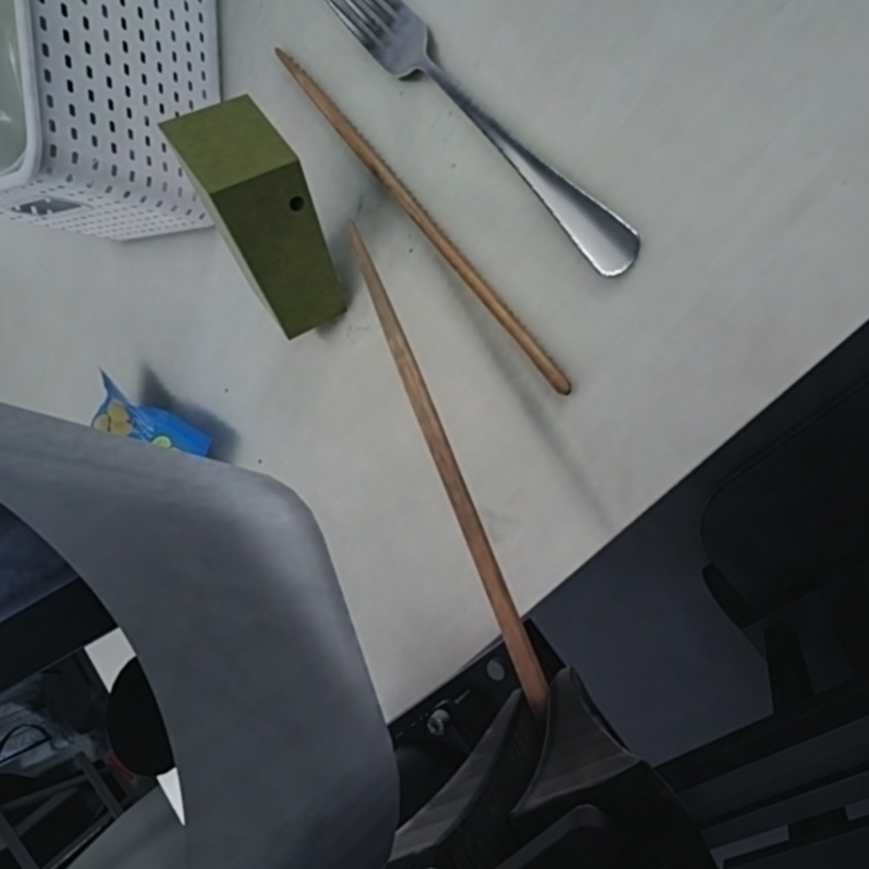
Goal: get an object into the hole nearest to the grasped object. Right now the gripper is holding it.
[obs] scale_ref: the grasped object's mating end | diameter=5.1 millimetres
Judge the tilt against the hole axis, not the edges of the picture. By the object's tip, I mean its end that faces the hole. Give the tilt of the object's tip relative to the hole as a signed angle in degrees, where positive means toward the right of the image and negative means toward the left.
+13°
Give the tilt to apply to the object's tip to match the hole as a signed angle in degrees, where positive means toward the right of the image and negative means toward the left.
-13°
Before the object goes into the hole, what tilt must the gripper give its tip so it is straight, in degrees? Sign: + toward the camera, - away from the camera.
+9°
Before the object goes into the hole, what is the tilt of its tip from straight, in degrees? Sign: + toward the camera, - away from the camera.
-9°
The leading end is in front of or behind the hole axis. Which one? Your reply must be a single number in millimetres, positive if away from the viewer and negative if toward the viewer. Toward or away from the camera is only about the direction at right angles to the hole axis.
3.4
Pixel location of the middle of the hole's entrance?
(296, 203)
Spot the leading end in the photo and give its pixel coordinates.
(348, 219)
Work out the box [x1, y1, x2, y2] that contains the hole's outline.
[289, 196, 304, 211]
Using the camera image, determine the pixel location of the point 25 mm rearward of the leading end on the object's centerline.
(366, 264)
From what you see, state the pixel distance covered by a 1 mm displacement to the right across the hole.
2.5
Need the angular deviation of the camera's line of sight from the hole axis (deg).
42
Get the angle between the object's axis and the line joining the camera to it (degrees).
39
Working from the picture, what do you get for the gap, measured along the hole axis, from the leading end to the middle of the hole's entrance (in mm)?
17.5
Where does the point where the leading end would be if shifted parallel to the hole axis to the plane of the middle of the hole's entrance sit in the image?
(324, 190)
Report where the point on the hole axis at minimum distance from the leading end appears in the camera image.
(320, 233)
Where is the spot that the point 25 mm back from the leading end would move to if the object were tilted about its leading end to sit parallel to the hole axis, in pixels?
(383, 262)
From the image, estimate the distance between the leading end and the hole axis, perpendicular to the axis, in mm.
12.6
